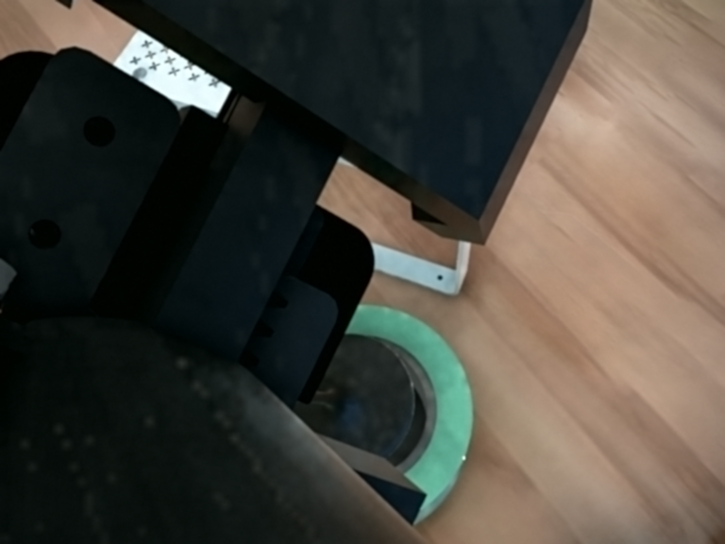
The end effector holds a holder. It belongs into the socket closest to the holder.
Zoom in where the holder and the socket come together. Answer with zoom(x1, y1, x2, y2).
zoom(190, 254, 480, 544)
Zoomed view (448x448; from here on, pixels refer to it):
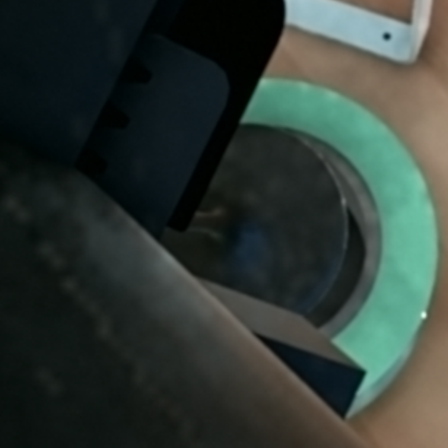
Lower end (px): [246, 226]
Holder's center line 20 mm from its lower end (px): [228, 224]
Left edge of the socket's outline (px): [159, 240]
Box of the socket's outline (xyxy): [159, 139, 366, 346]
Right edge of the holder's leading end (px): [347, 223]
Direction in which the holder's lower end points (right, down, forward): [0.27, 0.21, 0.94]
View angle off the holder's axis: 16.9 degrees
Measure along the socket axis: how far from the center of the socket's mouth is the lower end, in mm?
Hard to tell from nearly end-on: about 0 to 18 mm. A side view would settle it.
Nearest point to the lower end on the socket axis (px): [258, 228]
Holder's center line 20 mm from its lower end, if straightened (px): [240, 210]
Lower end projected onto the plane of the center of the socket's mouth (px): [250, 235]
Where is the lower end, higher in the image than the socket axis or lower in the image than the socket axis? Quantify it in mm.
0.9 mm higher
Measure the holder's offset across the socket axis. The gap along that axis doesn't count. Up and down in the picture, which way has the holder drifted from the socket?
Up
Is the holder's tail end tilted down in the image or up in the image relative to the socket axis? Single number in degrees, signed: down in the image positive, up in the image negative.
12.6
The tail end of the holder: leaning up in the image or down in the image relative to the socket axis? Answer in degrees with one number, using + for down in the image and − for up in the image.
12.6
